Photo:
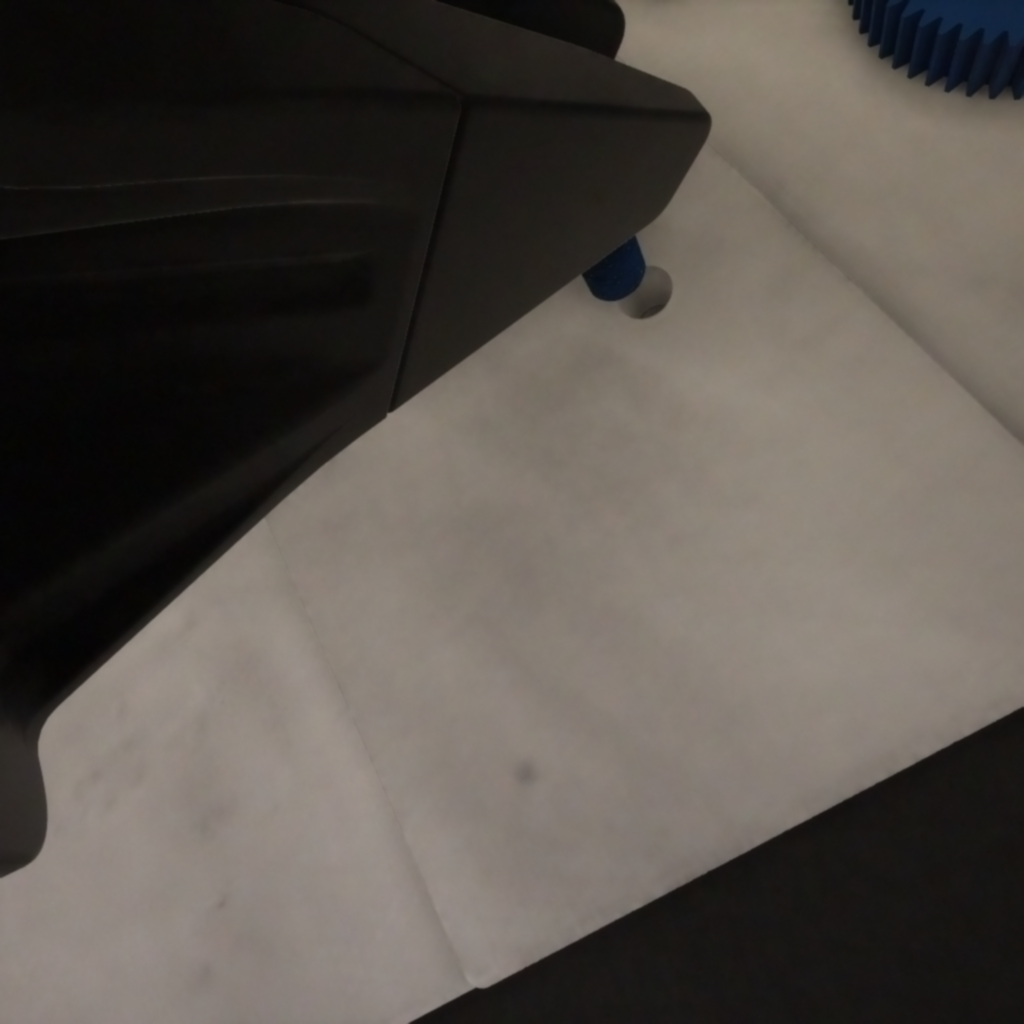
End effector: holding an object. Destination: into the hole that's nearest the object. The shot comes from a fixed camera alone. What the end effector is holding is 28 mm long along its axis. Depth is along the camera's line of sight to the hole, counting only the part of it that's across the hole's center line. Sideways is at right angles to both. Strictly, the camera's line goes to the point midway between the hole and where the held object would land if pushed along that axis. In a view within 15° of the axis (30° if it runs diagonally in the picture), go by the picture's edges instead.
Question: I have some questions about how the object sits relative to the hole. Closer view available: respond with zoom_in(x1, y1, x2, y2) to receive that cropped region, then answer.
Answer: zoom_in(500, 200, 740, 440)
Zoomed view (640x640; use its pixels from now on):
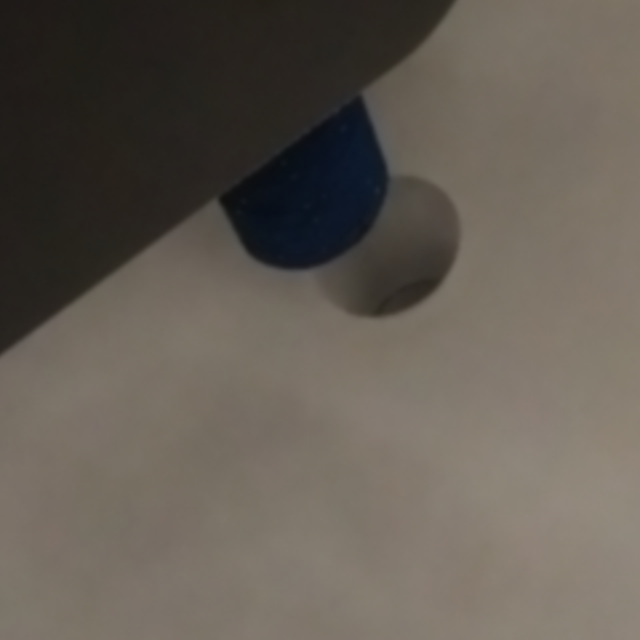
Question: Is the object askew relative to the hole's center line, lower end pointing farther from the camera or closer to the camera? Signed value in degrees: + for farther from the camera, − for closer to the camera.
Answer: -2
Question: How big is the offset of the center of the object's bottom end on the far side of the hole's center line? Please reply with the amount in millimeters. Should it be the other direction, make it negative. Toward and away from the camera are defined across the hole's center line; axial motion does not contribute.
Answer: -5
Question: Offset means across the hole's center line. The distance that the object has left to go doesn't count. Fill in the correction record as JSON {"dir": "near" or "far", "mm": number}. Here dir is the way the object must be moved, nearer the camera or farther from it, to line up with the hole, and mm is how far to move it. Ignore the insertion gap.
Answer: {"dir": "far", "mm": 5}
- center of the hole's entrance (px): (383, 244)
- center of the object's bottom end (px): (310, 197)
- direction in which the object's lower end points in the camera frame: [0.39, 0.19, 0.90]
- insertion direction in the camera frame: [0.41, 0.16, 0.90]
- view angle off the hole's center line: 31°
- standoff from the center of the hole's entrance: 16 mm
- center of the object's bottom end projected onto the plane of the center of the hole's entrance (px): (378, 332)
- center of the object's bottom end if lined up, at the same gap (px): (316, 95)
